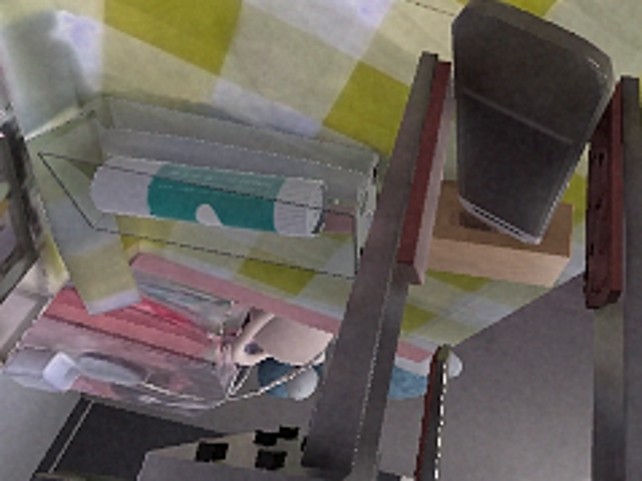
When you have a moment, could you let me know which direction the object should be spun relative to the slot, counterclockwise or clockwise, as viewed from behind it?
Counterclockwise
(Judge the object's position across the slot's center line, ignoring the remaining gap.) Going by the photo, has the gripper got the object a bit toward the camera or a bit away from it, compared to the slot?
A bit toward the camera, 5.0 mm.
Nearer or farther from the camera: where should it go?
farther
